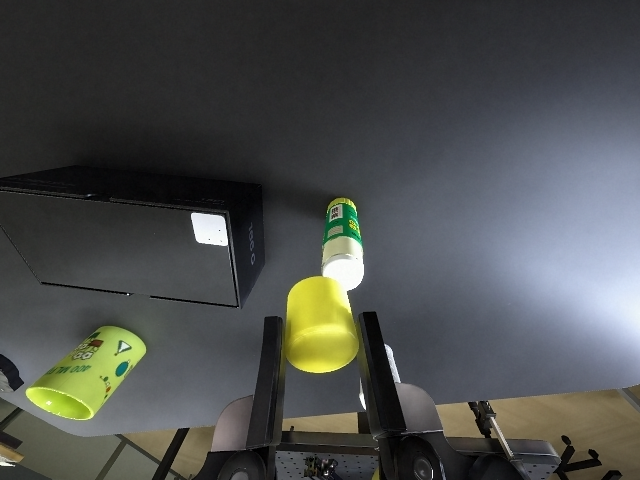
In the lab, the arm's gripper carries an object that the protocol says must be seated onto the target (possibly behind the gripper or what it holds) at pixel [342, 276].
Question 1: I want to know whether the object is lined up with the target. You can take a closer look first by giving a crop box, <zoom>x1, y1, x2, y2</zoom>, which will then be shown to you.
<zoom>240, 220, 400, 380</zoom>
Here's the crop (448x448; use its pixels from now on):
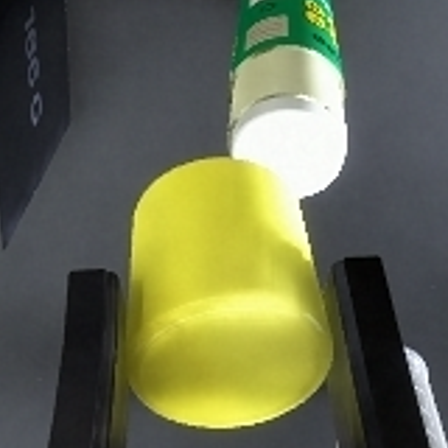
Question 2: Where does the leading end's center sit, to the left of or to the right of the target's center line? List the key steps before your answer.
Leading end at (217, 223), target at (287, 157)
Gap along the axis ≈ 23.8 mm
Pushed straight on, it lands at (227, 145)
Its miss has a component of 60.1 px left
Scale that way ≈ 4.57 px/mm
Offset = 60.1 / 4.57 = 13.2 mm
Final answer: left
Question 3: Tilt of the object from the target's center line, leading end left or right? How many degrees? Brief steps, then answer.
Leading end at (217, 223)
20 mm back along its center line: (225, 315)
If it were straight, that would be at (205, 315)
The difference has a component of 20.0 px right
At about 6.4 px/mm, that's 20.0 / 6.4 = 3.1 mm
Its tail end leans asin(3.1 / 20) = 9° that way, so its leading end points left
Final answer: left, 9°
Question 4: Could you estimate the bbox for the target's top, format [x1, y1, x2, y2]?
[230, 109, 344, 200]
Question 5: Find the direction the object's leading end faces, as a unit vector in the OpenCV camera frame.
[-0.07, -0.49, 0.87]
